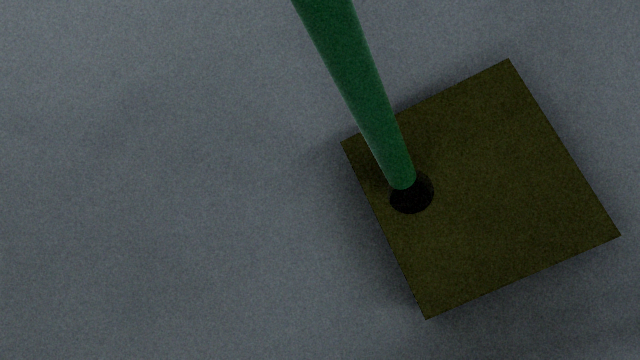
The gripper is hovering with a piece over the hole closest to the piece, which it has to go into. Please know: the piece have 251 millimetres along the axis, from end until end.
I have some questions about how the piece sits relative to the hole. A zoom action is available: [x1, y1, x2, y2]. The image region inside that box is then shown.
[330, 120, 450, 240]
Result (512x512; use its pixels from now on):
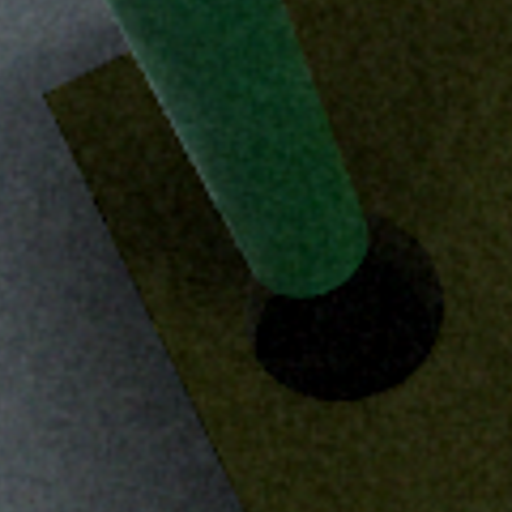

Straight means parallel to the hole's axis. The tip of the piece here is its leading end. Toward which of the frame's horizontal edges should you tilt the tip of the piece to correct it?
Toward the top edge

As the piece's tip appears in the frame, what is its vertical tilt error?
Tip tilted down

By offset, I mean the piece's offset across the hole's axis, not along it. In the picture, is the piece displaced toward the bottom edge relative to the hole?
No

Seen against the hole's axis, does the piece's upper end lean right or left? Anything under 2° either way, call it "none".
Left

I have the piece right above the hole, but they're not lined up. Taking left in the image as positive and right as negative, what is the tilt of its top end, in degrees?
8°

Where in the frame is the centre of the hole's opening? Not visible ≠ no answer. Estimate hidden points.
(341, 306)

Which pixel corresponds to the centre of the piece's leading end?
(306, 242)

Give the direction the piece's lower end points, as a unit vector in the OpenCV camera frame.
[0.34, 0.39, 0.86]

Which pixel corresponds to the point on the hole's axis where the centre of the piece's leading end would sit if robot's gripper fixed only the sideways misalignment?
(341, 294)

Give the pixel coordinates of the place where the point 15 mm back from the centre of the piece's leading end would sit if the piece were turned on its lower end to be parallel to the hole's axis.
(301, 194)

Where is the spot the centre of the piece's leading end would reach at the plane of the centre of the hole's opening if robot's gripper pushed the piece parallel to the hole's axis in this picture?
(308, 256)
